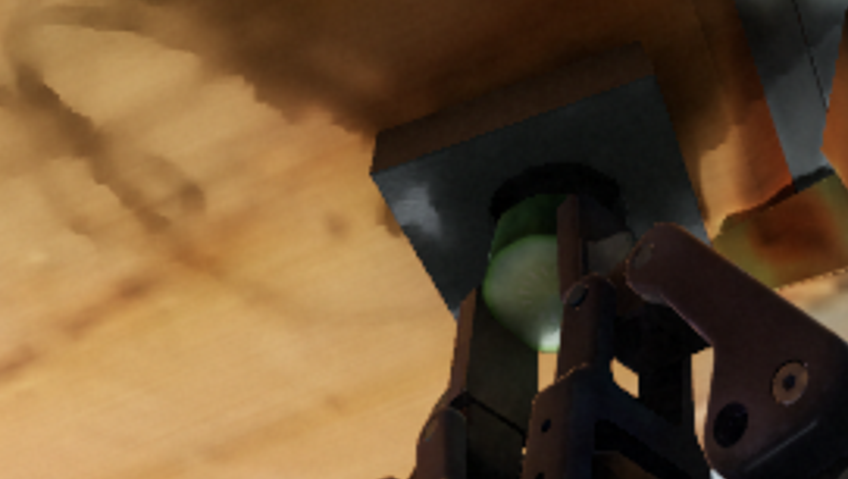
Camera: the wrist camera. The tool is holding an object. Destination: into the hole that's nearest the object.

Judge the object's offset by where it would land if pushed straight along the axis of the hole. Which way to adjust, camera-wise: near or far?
Near.

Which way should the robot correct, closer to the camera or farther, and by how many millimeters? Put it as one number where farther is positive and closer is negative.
-5.2 mm

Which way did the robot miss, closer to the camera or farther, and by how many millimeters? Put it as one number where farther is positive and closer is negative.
+5.2 mm

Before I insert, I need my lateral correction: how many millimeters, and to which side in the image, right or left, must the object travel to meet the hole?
1.6 mm, right

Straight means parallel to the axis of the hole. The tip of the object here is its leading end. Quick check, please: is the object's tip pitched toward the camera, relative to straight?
No

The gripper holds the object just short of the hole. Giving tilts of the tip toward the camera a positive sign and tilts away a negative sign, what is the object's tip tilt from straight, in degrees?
-11°

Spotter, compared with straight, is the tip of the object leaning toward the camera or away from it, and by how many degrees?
Away from the camera, 11°

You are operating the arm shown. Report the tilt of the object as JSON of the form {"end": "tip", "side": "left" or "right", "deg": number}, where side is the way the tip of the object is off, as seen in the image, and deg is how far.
{"end": "tip", "side": "right", "deg": 8}

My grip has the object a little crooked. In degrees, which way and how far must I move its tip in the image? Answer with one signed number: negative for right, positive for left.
8°

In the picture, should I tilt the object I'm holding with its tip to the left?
Yes
